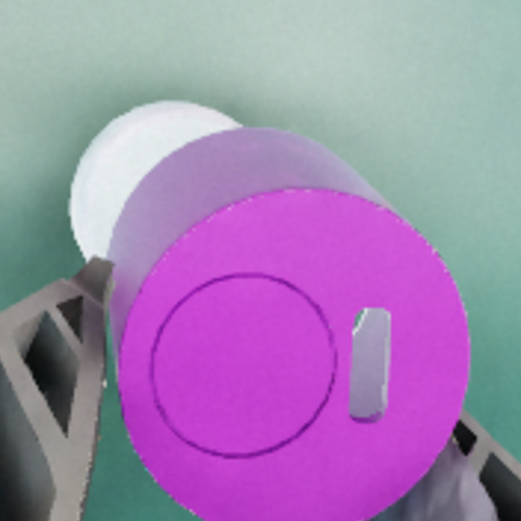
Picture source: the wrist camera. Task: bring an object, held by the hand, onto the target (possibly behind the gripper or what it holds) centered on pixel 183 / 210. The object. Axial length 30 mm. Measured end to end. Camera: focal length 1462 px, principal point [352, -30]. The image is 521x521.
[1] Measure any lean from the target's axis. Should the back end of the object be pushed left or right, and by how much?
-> Right, 8°

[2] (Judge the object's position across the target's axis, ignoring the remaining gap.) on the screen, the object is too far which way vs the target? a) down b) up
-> a

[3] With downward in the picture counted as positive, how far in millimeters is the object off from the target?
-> +1.4 mm

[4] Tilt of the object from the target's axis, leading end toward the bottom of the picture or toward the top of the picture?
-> up

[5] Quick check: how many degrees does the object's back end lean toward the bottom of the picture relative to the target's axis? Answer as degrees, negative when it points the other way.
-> +2

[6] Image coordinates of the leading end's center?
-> [248, 266]

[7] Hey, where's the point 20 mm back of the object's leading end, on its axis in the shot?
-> [279, 327]

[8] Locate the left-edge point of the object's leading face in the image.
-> [105, 272]

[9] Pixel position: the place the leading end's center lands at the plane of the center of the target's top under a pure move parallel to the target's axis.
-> [194, 223]
